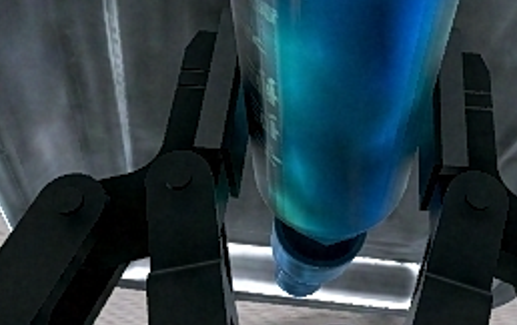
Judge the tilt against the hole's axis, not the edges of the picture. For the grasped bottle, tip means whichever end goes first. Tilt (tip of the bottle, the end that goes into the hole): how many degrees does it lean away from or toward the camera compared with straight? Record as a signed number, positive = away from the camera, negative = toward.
3°
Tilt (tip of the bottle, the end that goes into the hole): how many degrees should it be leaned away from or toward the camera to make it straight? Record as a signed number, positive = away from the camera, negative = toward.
-3°
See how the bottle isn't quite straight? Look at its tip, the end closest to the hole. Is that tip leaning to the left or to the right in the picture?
Right
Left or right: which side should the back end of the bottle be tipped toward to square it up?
Right
